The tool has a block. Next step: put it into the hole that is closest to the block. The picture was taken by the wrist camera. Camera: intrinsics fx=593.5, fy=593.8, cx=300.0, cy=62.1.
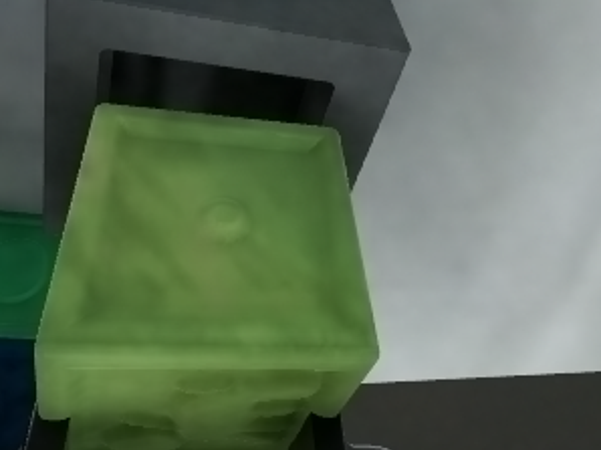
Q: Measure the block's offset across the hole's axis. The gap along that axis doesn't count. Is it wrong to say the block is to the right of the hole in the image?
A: No
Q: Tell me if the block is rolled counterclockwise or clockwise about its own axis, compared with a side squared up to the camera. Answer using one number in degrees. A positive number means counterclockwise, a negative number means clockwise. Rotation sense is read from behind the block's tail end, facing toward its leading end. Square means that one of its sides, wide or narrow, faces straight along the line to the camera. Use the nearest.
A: -7
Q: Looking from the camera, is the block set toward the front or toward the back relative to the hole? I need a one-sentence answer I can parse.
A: It is set toward the back.
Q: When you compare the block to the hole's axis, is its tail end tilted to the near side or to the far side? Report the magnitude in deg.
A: far side, 5°
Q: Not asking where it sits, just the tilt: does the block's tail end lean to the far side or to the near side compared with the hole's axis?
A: far side
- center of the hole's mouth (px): (204, 151)
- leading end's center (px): (205, 187)
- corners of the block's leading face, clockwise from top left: (95, 97), (339, 125), (286, 253), (89, 241)
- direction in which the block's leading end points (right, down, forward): [-0.09, -0.65, 0.76]
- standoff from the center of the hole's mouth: 10 mm
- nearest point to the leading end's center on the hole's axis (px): (202, 179)
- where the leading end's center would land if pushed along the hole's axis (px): (207, 159)
